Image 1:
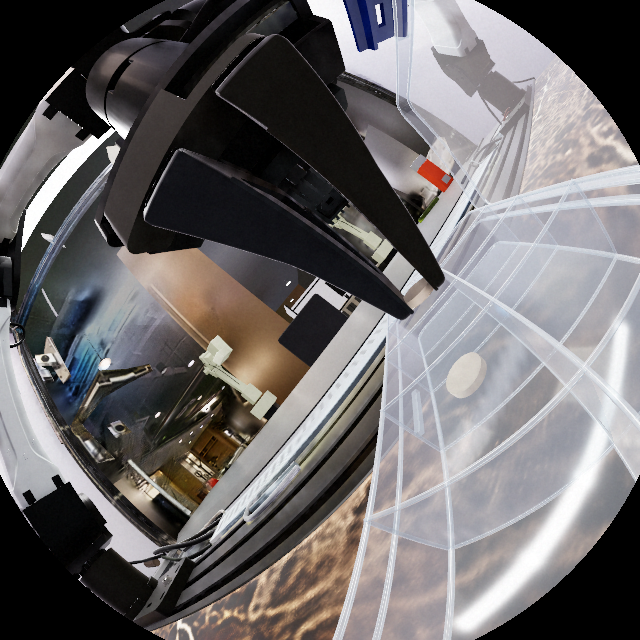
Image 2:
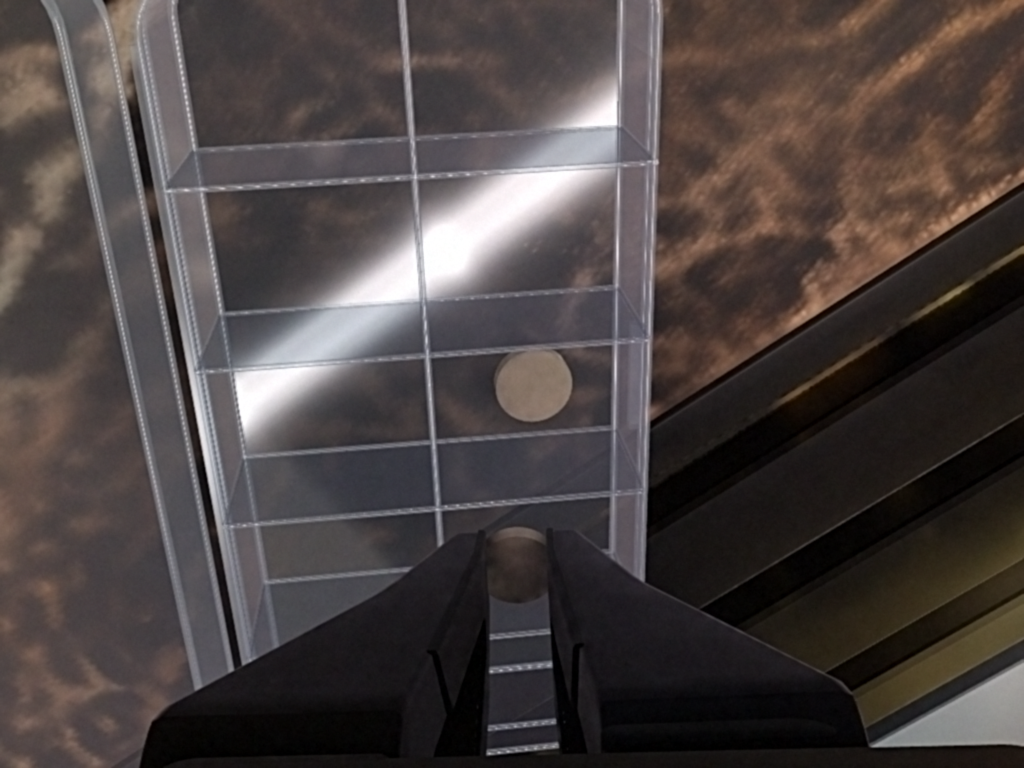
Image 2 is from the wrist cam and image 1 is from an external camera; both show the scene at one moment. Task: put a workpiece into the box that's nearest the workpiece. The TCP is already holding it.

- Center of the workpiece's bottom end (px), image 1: (423, 298)
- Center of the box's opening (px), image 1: (416, 308)
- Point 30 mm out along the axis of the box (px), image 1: (343, 250)
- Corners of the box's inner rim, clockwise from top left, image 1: (438, 268), (455, 278), (386, 356), (387, 329)
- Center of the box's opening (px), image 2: (543, 567)
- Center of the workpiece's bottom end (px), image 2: (517, 555)
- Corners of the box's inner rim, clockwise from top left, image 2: (441, 510), (642, 492), (638, 620), (450, 639)
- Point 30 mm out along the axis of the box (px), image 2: (576, 708)
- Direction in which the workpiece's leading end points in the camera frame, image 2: [-0.01, -0.44, 0.90]
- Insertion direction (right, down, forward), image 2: [-0.11, -0.45, 0.89]
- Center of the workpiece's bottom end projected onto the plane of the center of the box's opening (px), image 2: (516, 551)
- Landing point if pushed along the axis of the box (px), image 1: (426, 301)

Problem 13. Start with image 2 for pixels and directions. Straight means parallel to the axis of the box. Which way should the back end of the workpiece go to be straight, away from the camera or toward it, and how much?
Away from the camera, 1.8 degrees.

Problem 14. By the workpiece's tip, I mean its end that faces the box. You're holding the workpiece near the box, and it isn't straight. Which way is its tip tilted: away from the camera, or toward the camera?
away

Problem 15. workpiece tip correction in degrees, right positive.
-5.7

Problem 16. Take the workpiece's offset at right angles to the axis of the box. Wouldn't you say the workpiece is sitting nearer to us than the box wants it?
Yes

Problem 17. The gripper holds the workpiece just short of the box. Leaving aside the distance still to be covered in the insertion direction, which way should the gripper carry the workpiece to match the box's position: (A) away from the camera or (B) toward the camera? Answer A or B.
A

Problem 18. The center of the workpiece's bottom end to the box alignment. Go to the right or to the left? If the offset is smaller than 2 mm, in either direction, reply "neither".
Right

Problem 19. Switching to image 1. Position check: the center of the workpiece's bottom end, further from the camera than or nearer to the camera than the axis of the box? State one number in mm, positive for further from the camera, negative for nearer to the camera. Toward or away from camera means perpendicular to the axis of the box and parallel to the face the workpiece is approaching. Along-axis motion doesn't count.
-4

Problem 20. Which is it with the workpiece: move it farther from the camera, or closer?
Move it farther from the camera, 4 mm.
